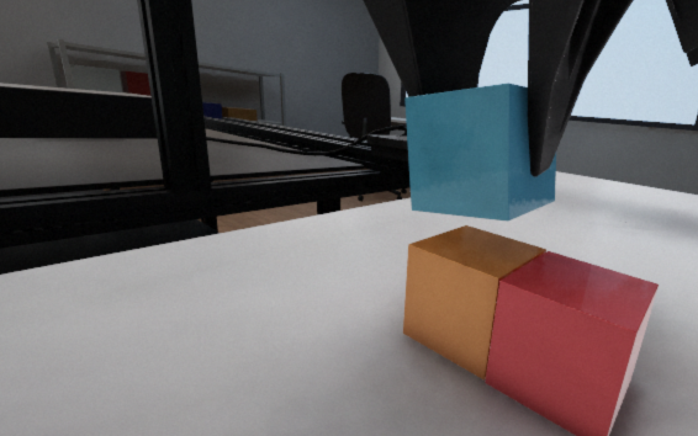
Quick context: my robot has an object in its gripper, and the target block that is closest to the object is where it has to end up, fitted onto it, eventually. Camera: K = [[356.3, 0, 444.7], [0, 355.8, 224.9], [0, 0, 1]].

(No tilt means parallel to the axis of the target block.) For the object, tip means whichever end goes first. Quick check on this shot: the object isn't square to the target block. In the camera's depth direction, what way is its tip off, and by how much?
Toward the camera, 3°
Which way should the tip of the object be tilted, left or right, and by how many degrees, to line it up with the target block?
Left, 8 degrees
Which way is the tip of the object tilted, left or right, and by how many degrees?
Right, 8 degrees
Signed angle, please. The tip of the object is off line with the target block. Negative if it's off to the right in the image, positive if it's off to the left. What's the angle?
-8°
